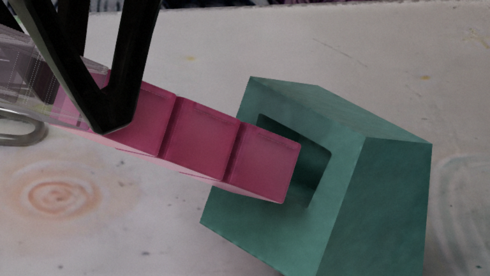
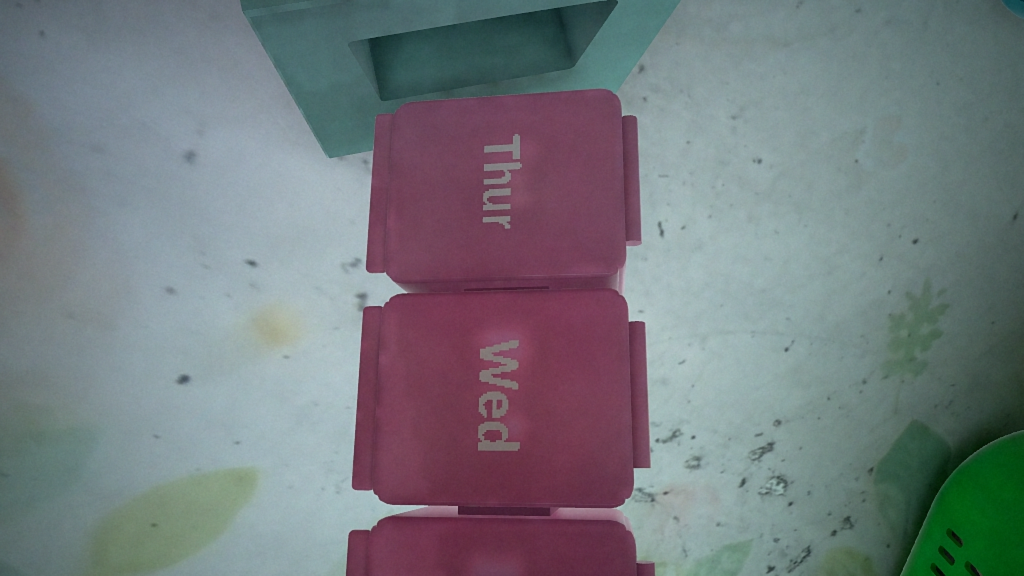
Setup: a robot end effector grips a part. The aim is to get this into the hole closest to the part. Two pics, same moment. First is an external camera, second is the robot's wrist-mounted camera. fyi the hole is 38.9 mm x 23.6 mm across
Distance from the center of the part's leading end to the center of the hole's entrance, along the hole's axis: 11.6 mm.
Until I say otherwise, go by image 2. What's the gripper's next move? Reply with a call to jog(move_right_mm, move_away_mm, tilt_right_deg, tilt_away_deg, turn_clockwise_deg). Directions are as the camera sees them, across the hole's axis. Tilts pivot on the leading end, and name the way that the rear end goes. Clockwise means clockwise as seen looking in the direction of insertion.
jog(-2.4, -3.2, 12, 12, 14)
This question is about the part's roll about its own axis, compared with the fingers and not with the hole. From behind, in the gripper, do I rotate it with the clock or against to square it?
with
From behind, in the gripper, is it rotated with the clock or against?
against
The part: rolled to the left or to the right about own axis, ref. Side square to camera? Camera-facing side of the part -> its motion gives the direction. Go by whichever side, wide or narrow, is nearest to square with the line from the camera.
left
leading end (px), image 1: (267, 169)
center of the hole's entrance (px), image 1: (285, 161)
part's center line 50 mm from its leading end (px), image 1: (161, 127)
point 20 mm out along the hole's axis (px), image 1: (249, 157)
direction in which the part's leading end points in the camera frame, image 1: [0.74, 0.30, 0.60]
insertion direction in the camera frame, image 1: [0.66, 0.06, 0.75]
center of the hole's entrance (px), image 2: (482, 55)
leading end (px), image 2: (514, 129)
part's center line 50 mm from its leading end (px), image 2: (513, 453)
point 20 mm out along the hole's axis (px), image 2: (510, 179)
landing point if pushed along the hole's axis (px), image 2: (498, 59)
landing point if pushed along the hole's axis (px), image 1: (288, 170)
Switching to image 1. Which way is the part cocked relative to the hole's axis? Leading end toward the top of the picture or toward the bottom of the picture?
down
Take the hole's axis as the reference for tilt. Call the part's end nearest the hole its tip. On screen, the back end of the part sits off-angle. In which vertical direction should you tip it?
Down
